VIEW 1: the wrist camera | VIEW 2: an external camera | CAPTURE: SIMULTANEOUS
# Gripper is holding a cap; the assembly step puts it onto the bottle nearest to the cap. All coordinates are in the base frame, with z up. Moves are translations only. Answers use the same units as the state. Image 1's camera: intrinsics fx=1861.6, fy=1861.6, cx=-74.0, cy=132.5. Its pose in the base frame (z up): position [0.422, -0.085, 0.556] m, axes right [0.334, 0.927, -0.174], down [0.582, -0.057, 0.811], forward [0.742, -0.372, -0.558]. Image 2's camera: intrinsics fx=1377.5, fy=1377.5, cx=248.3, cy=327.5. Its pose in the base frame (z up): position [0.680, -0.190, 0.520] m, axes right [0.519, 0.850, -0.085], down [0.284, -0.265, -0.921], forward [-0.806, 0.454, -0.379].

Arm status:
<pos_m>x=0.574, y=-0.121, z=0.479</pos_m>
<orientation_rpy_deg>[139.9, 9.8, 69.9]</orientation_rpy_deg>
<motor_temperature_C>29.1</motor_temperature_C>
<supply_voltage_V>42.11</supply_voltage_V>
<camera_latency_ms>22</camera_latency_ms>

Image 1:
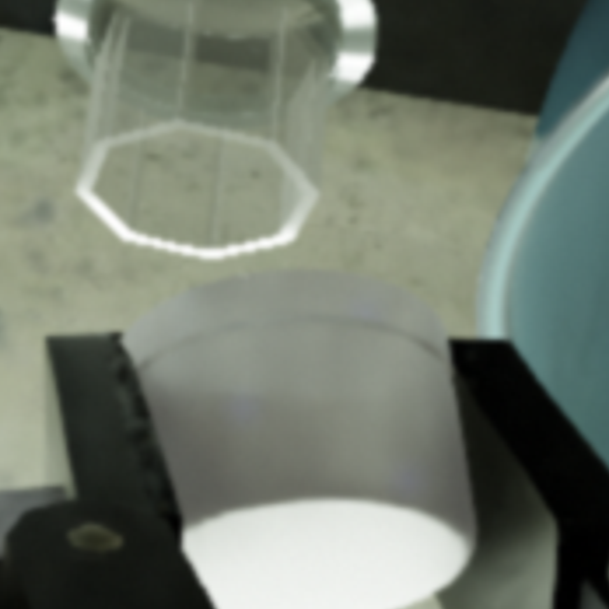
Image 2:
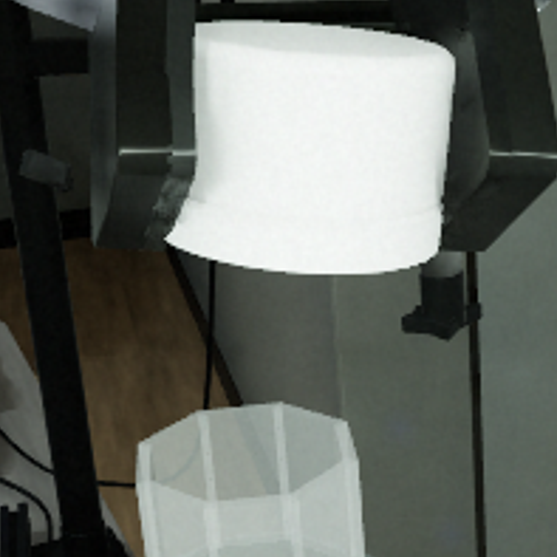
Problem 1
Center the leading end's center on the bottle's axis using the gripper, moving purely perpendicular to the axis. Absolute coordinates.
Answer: x=0.577, y=-0.131, z=0.479
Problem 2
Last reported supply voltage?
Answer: 42.11 V
